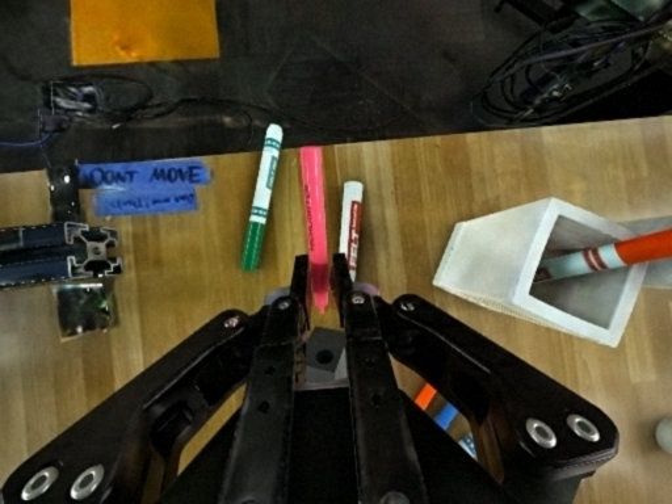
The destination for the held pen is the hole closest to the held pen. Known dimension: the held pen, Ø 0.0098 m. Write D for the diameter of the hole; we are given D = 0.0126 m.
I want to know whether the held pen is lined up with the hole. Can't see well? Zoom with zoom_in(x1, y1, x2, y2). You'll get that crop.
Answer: zoom_in(260, 250, 420, 410)
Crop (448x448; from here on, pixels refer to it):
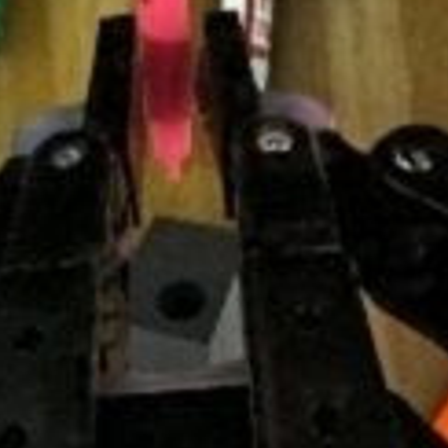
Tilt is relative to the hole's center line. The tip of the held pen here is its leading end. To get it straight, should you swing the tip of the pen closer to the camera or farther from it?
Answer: closer
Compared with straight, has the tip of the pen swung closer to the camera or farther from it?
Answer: farther
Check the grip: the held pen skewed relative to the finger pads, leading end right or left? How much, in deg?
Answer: left, 1°
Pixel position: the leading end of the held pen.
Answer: (174, 179)
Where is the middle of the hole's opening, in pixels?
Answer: (181, 299)
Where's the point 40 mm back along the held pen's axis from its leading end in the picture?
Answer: (164, 32)
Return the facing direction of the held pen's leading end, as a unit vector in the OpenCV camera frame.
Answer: [0.02, 0.87, 0.49]
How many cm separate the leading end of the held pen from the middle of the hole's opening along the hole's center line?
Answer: 3.63 cm
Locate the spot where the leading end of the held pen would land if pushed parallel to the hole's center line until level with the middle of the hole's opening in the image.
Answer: (182, 300)
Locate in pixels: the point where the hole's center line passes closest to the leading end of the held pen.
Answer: (173, 179)
